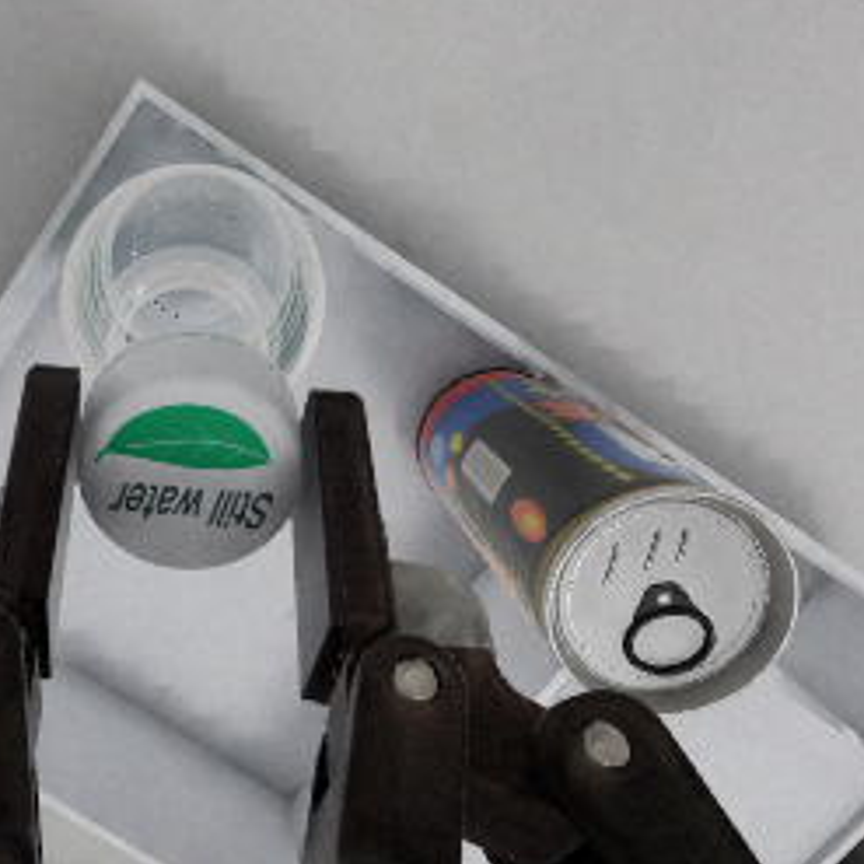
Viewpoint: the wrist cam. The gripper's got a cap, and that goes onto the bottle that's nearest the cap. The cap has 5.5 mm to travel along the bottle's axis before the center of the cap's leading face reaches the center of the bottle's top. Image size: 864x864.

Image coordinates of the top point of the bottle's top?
(186, 275)
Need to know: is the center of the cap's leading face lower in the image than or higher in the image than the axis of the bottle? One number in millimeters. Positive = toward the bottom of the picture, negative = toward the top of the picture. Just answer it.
+9.6
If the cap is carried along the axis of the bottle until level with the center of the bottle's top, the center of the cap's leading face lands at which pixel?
(190, 418)
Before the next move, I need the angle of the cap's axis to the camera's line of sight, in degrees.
26°
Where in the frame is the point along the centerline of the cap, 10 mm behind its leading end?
(189, 458)
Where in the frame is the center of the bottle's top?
(186, 357)
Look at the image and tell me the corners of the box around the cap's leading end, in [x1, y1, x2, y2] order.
[82, 326, 297, 519]
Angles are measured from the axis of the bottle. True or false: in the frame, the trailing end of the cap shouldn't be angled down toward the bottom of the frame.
True
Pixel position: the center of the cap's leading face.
(189, 427)
